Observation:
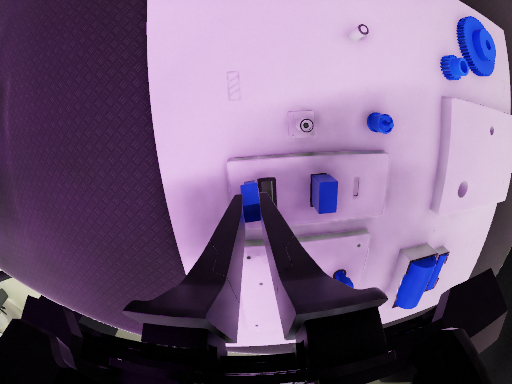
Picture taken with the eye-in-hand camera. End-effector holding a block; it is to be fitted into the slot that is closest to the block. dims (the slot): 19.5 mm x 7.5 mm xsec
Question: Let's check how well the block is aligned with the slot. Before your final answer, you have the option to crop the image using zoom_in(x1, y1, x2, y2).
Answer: zoom_in(200, 130, 300, 230)
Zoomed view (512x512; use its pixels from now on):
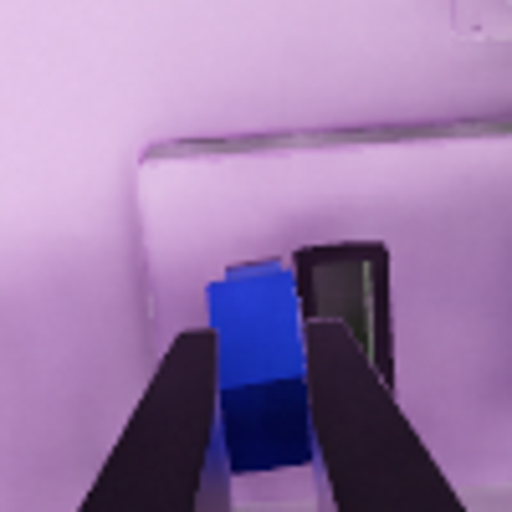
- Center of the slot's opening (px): [345, 333]
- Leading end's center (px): [266, 332]
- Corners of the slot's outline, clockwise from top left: [312, 264], [370, 260], [377, 398], [321, 403]
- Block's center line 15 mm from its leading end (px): [267, 382]
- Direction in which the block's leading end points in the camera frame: [-0.02, -0.35, 0.94]
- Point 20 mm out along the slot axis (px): [357, 395]
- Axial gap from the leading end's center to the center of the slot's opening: 1.15 cm
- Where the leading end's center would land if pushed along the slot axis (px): [266, 300]
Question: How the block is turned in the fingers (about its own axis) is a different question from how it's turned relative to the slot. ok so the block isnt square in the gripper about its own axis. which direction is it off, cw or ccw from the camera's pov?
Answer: ccw
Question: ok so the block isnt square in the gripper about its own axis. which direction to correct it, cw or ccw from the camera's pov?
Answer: cw
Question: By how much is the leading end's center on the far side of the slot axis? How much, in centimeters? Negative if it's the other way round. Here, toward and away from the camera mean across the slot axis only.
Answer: -0.56
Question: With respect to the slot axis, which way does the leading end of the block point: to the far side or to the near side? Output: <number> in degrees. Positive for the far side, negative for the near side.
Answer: 0
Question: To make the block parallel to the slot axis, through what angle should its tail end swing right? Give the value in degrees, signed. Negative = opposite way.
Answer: 0
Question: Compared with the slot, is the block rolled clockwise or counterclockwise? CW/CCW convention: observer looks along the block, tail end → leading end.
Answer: Counterclockwise
